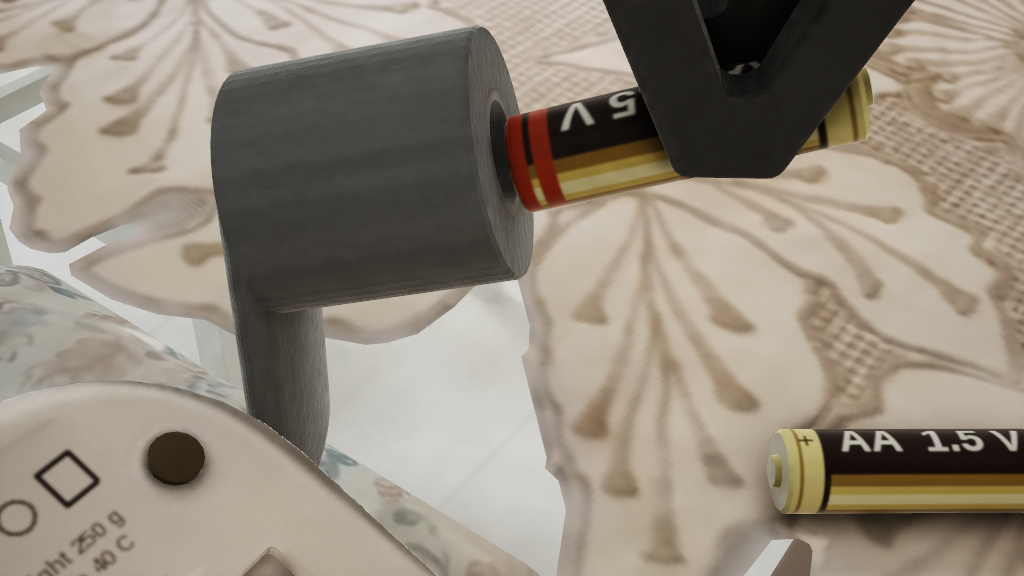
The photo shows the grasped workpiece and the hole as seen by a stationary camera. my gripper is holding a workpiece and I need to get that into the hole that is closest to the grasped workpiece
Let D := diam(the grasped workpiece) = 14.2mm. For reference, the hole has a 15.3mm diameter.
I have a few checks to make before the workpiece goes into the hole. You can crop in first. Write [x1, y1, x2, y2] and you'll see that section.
[470, 60, 710, 300]
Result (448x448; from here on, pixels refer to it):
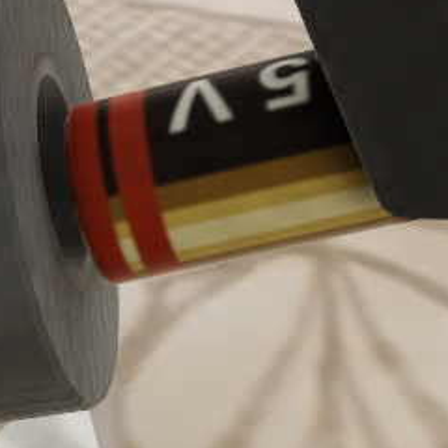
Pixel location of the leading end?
(85, 197)
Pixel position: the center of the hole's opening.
(63, 173)
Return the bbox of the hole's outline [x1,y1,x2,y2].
[36, 74, 87, 271]
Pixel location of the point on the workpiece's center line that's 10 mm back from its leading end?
(211, 169)
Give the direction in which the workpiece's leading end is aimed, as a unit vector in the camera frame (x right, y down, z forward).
[-0.96, 0.20, 0.21]
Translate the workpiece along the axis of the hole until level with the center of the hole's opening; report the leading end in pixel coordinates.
(67, 200)
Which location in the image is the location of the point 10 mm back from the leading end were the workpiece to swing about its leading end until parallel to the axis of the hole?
(212, 177)
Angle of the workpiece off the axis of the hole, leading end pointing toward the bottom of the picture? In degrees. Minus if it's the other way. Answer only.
3
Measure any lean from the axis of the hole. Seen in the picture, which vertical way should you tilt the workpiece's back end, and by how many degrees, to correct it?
Down, 3°
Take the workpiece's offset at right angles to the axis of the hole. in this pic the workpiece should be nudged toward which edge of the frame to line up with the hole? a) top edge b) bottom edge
a
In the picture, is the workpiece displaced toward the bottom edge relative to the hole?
Yes
